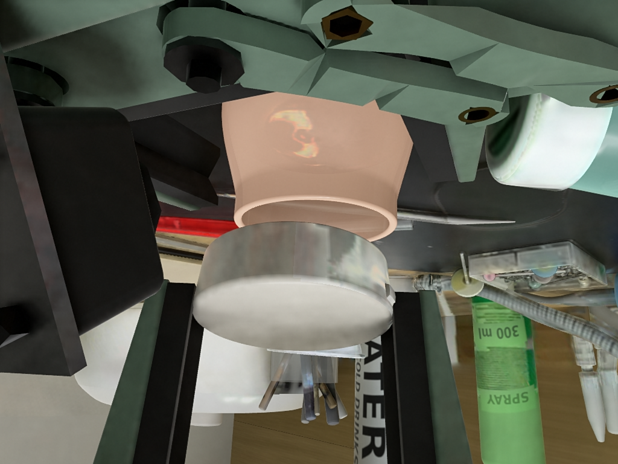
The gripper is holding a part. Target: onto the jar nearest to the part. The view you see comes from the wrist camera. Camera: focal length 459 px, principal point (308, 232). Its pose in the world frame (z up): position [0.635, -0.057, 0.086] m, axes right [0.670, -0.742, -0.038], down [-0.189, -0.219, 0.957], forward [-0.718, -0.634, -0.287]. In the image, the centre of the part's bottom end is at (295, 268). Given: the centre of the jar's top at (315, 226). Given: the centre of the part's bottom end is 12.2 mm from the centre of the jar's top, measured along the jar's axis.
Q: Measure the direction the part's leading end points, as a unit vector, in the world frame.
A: [-0.18, -0.16, -0.97]
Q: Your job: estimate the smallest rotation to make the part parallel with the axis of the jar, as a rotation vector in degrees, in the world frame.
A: [9, -11, 0]
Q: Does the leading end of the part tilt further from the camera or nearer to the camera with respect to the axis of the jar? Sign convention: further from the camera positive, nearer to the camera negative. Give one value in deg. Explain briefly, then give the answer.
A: If it were straight, the part would be seen about 78° from end-on
It's seen about 64° from end-on
Its rear end leans 78 - 64 = 14° nearer to the camera, so its leading end points further from the camera
Answer: 14
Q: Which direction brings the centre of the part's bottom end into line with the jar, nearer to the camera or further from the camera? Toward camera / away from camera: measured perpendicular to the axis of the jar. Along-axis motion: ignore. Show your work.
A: Leading end at (295, 268), jar at (315, 226)
Gap along the axis ≈ 12.2 mm
Pushed straight on, it lands at (297, 230)
Its miss has a component of 5.2 px further from the camera
Scale that way ≈ 0.94 px/mm
Offset = 5.2 / 0.94 = 5.5 mm
Answer: nearer
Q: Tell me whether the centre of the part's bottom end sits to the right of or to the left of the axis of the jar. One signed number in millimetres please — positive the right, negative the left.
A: -5.5
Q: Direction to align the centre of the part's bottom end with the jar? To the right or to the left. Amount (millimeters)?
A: right, 5.5 mm
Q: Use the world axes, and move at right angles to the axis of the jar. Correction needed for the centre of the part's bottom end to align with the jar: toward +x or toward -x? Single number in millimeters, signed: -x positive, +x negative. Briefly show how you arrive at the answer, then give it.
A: Move to the right ≈ 5.5 mm, along [0.66, -0.75, 0.00]
Move further from the camera ≈ -5.6 mm, along [-0.75, -0.66, 0.00]
x: 5.5 × 0.66 + -5.6 × -0.75 = 7.8 mm
Answer: -7.8
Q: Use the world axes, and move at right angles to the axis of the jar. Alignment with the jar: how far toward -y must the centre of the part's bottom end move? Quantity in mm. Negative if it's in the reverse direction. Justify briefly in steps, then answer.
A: Move to the right ≈ 5.5 mm, along [0.66, -0.75, 0.00]
Move further from the camera ≈ -5.6 mm, along [-0.75, -0.66, 0.00]
y: 5.5 × -0.75 + -5.6 × -0.66 = -0.4 mm
Answer: 0.4
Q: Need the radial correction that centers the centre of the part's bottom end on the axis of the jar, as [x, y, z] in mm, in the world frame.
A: [7.8, -0.5, 0.0]
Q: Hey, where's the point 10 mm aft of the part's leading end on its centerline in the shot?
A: (294, 298)
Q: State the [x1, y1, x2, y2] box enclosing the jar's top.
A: [233, 197, 396, 247]
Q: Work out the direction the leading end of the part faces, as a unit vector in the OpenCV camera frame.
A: [0.03, -0.86, 0.51]
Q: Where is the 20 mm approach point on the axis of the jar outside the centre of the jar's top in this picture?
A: (312, 291)
